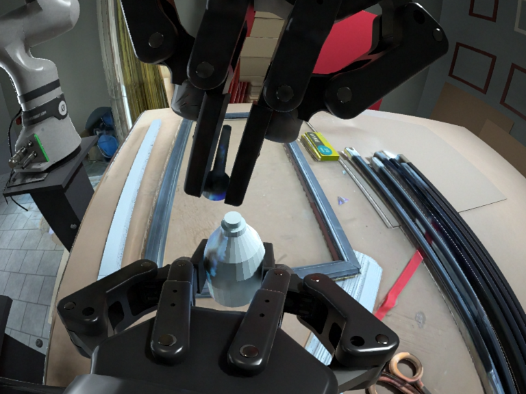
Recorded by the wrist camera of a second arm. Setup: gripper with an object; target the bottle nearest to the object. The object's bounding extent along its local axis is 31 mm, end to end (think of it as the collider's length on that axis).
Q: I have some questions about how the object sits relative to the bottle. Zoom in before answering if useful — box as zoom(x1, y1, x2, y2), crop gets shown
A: zoom(90, 80, 290, 280)
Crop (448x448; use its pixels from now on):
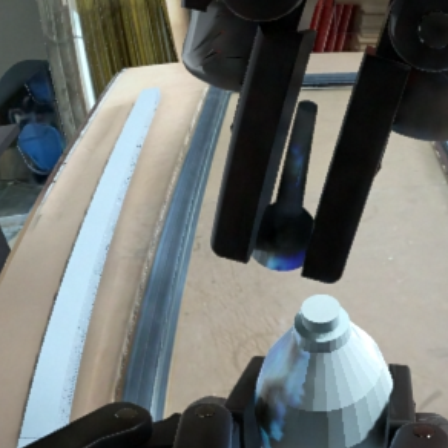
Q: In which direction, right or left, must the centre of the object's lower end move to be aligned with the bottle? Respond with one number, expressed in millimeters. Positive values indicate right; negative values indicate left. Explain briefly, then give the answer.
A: Lower end at (282, 243), bottle at (320, 308)
Gap along the axis ≈ 24.9 mm
Pushed straight on, it lands at (290, 332)
Its miss has a component of 31.8 px left
Scale that way ≈ 4.46 px/mm
Offset = 31.8 / 4.46 = 7.1 mm
Answer: +7.1
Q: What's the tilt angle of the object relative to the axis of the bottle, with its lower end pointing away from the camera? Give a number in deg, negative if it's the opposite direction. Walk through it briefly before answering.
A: If it were straight, the object would be seen about 51° from end-on
It's seen about 41° from end-on
Its tail end leans 51 - 41 = 10° closer to the camera, so its lower end points farther from the camera
Answer: +10
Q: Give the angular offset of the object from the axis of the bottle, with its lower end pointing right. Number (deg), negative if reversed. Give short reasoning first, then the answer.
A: Lower end at (282, 243)
30 mm back along its center line: (305, 110)
If it were straight, that would be at (271, 92)
The difference has a component of 33.9 px right
At about 6.64 px/mm, that's 33.9 / 6.64 = 5.1 mm
Its tail end leans asin(5.1 / 30) = 10° that way, so its lower end points left
Answer: -10
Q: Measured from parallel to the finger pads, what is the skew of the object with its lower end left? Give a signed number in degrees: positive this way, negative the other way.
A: -3
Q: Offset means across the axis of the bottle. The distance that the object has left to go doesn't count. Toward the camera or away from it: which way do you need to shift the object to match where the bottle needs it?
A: Away
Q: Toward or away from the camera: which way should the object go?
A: Away from the camera
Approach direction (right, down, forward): [-0.06, 0.75, 0.65]
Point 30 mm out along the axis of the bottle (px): (317, 198)
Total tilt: 14°
